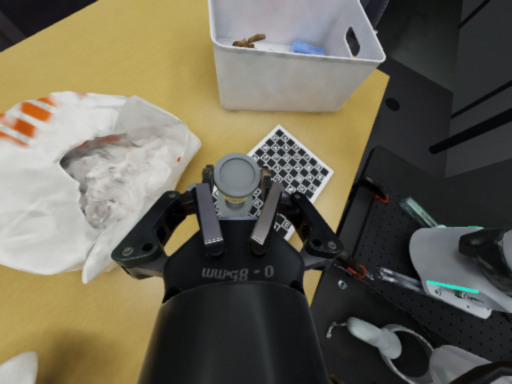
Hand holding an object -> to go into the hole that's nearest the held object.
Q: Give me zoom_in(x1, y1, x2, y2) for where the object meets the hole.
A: zoom_in(190, 150, 290, 250)
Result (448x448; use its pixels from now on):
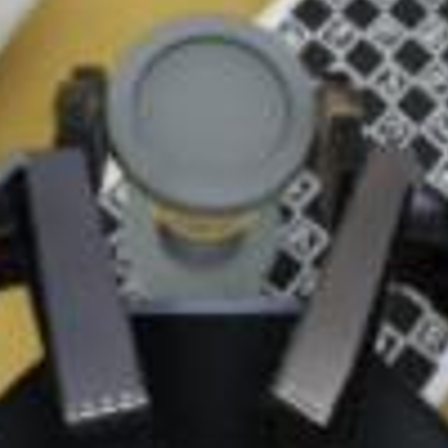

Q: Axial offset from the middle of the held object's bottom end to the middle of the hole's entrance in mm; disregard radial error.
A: Can't tell exactly when looking along the axis: roughly 78 to 111 mm. A look from the side would help.
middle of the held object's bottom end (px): (206, 181)
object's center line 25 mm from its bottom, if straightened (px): (210, 152)
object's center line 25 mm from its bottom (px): (208, 152)
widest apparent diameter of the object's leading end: 120 px
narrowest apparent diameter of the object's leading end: 112 px
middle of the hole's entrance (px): (202, 225)
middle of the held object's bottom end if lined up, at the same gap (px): (217, 141)
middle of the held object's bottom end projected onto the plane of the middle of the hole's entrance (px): (194, 254)
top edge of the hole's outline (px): (203, 183)

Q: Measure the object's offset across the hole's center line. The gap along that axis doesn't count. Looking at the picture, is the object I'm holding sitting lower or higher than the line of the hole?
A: lower

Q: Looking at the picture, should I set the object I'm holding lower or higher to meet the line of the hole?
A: higher
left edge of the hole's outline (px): (157, 223)

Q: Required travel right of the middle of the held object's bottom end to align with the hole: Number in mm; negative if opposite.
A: 2.8
